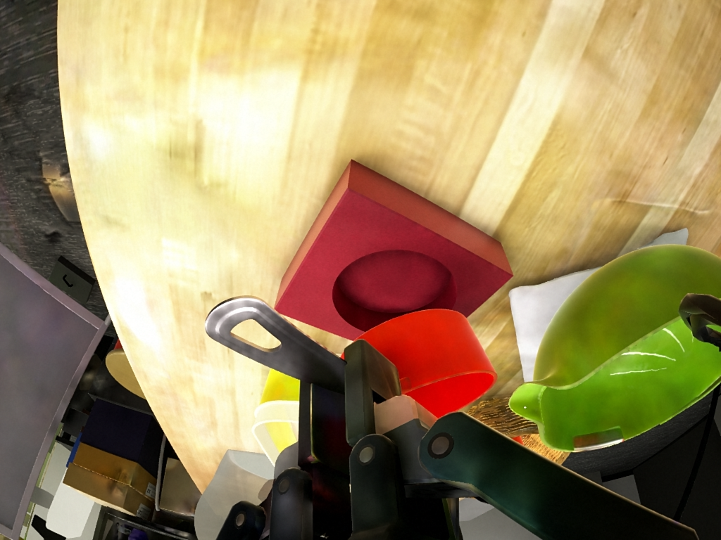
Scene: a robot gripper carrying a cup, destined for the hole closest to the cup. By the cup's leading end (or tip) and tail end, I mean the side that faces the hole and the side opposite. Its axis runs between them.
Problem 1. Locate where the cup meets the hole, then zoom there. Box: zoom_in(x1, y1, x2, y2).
zoom_in(280, 140, 580, 440)
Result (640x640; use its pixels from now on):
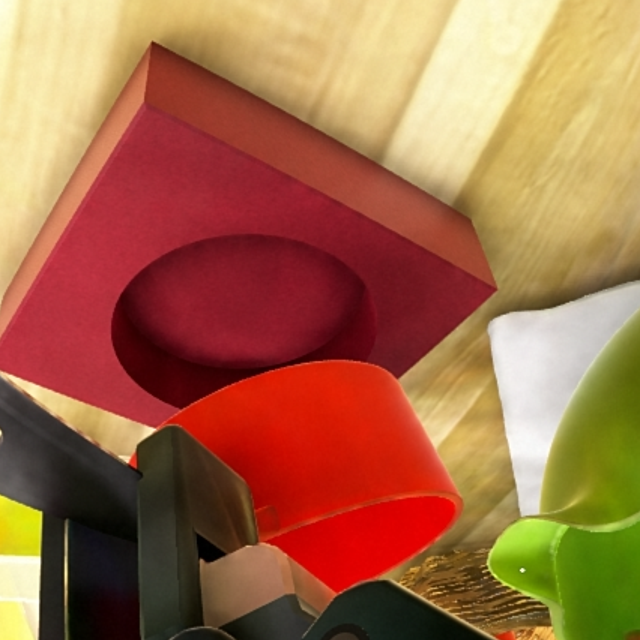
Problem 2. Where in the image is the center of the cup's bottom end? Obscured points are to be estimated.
[264, 442]
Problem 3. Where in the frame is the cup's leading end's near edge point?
[271, 367]
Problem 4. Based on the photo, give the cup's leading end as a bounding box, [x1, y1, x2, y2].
[122, 356, 398, 508]
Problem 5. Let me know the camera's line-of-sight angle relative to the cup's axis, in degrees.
66°
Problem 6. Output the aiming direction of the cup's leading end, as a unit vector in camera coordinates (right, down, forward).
[-0.26, -0.75, 0.61]
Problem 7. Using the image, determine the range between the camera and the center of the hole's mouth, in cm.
21.4 cm
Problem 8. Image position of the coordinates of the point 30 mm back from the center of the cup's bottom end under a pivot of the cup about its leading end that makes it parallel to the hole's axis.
[269, 552]
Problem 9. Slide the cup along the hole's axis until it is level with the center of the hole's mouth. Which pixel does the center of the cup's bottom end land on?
[258, 334]
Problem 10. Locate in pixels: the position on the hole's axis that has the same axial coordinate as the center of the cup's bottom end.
[248, 446]
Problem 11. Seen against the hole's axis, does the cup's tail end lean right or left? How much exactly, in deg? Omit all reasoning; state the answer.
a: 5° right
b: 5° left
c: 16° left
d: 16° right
d
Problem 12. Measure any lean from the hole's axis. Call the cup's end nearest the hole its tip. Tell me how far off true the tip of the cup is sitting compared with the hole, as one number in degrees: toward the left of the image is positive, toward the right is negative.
16°
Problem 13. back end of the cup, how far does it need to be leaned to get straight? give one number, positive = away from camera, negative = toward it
-10°
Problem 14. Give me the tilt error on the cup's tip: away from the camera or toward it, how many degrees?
Toward the camera, 10°
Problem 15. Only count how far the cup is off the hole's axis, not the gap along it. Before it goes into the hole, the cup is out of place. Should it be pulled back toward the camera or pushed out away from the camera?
Pushed out
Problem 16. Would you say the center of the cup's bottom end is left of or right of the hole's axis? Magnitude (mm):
right, 3.9 mm
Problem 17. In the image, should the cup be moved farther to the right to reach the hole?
No
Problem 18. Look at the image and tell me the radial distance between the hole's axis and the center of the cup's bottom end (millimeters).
4.0 mm
